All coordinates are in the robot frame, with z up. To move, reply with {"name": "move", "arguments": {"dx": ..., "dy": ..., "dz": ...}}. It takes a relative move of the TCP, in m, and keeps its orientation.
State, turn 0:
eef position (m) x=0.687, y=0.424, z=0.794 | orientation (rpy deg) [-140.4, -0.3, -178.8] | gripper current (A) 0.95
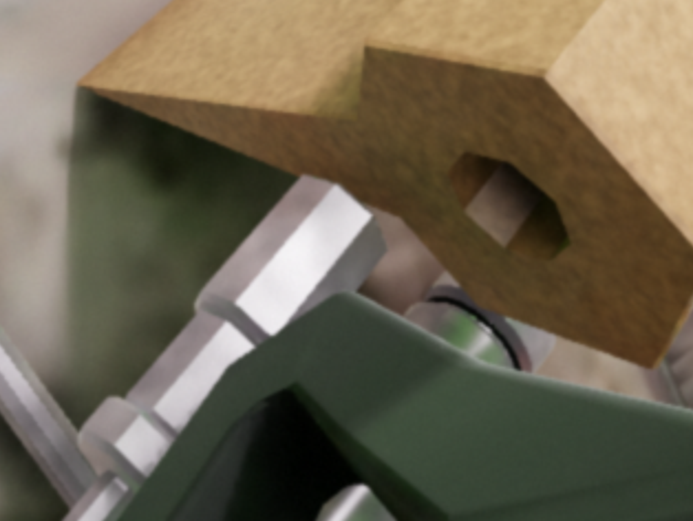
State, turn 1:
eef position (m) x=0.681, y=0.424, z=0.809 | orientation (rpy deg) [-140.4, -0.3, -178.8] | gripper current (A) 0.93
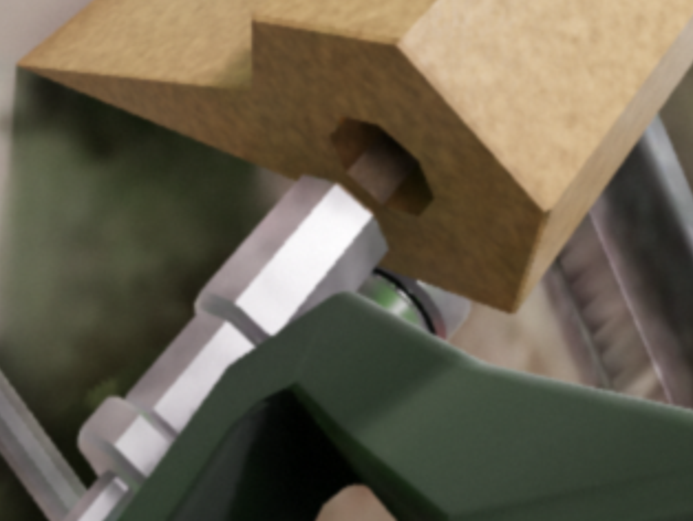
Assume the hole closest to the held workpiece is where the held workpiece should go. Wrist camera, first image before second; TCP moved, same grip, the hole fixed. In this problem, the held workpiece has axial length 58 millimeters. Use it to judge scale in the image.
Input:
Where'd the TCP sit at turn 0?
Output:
x=0.687, y=0.424, z=0.794
